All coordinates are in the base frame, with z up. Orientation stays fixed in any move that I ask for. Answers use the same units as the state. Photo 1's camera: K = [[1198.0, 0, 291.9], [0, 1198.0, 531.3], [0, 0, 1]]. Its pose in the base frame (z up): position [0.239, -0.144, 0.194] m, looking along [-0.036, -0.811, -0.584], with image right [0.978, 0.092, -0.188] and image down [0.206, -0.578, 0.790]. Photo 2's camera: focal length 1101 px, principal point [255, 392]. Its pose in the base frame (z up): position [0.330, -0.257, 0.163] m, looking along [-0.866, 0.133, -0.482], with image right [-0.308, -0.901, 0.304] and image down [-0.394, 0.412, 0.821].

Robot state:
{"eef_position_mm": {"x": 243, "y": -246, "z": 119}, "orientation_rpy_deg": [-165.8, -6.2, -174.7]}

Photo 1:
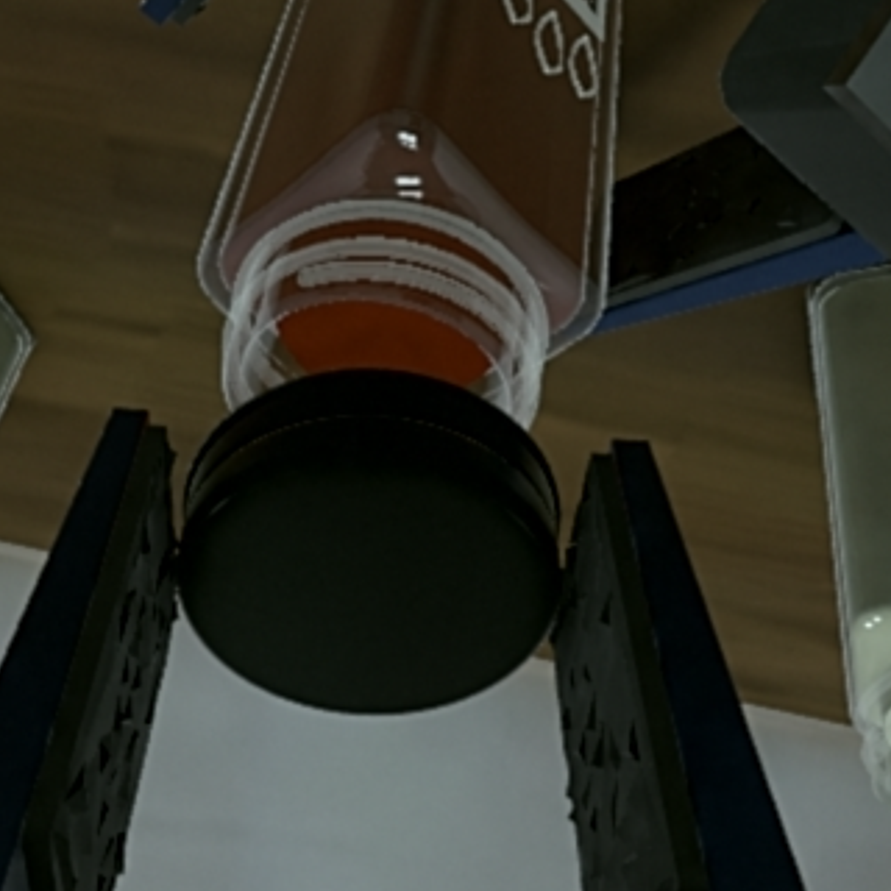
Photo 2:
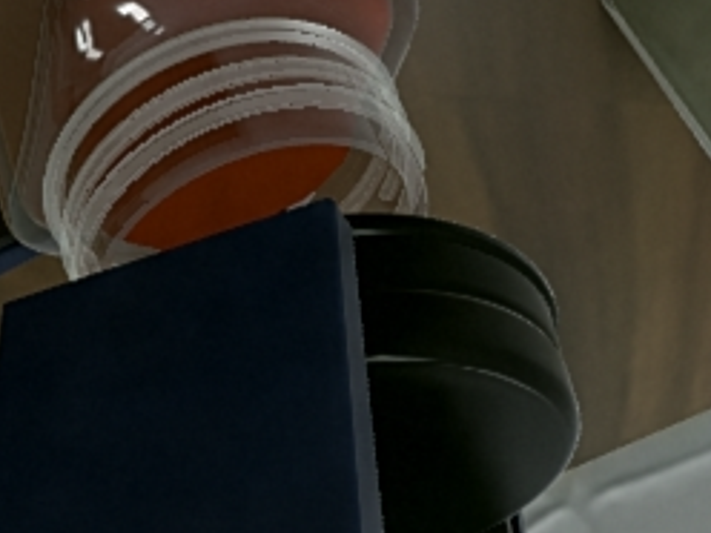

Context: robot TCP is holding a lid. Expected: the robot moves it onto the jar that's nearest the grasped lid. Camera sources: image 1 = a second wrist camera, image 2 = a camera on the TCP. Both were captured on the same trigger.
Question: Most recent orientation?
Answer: [-165.8, -6.2, -174.7]
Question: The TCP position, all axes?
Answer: {"x": 243, "y": -246, "z": 119}
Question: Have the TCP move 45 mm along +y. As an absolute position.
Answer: {"x": 243, "y": -201, "z": 119}
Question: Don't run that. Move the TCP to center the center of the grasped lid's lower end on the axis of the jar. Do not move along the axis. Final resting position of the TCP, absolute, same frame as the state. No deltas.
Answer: {"x": 241, "y": -244, "z": 119}
